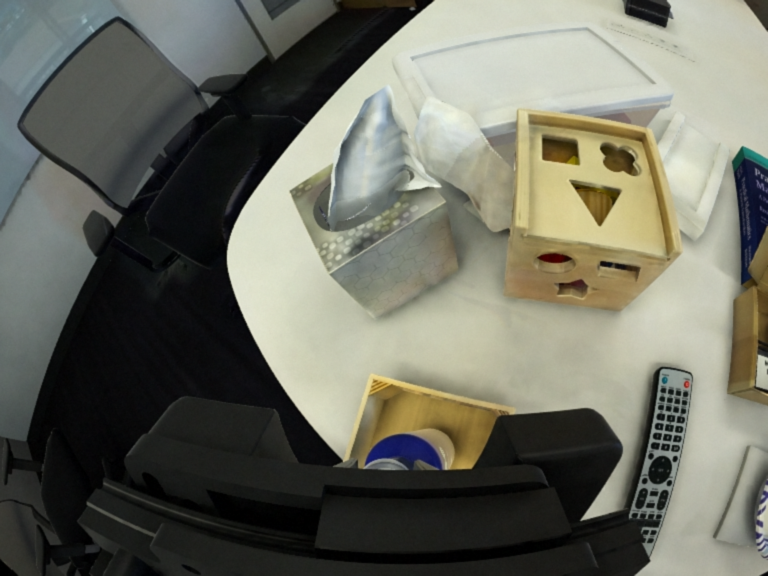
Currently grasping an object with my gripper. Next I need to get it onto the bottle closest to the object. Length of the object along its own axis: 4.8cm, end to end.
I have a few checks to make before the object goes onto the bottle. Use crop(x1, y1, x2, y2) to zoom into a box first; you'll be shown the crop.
crop(350, 430, 460, 540)
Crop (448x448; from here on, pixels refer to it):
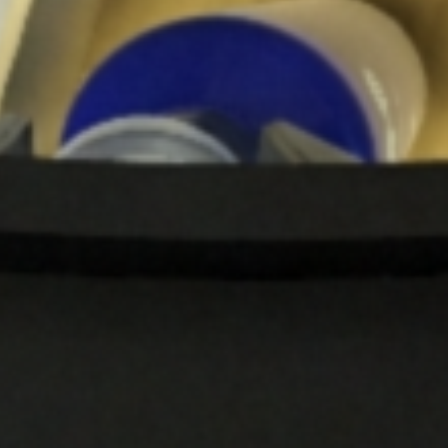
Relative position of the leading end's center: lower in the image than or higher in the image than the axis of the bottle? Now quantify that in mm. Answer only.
0.6 mm lower
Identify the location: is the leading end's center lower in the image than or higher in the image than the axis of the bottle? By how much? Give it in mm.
0.6 mm lower
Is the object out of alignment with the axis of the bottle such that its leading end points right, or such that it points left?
left
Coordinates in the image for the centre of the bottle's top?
(175, 198)
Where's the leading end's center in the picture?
(144, 225)
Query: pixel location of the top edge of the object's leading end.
(144, 115)
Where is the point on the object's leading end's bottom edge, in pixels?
(144, 331)
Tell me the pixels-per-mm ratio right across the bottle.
7.1
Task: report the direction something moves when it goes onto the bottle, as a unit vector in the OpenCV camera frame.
[0.26, 0.37, 0.89]
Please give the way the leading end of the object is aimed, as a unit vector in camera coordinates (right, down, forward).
[0.00, 0.40, 0.92]
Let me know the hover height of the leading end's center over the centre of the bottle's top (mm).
17.6
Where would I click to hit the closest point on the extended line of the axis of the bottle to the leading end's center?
(143, 220)
